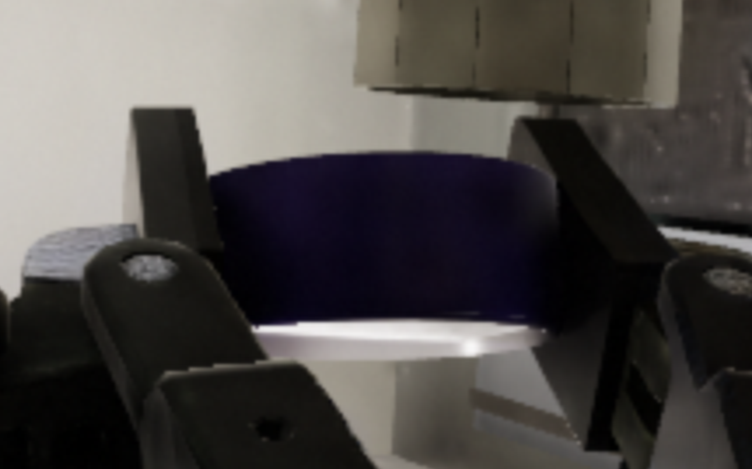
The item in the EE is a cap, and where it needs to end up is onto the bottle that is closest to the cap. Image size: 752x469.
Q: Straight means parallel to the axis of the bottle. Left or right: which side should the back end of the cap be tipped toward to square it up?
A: Left
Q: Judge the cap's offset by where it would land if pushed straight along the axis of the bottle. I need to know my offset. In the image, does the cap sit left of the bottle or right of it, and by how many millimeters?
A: Left of it, 15.1 mm
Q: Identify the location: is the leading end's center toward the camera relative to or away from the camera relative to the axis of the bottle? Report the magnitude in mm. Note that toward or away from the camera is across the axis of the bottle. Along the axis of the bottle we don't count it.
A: Hard to tell from this view: probably between 10.0 mm toward and 18.0 mm away. A closer look or another angle would help.
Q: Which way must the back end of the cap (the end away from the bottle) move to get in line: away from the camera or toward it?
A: Away from the camera
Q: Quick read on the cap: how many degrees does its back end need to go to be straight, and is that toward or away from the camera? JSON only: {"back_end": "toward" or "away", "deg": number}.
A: {"back_end": "away", "deg": 14}
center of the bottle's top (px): [509, 97]
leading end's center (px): [365, 190]
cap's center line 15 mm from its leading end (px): [370, 324]
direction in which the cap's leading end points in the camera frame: [0.02, -0.96, 0.29]
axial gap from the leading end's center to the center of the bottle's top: 11.5 mm
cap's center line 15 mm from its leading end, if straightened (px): [356, 324]
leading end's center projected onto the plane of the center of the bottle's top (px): [371, 87]
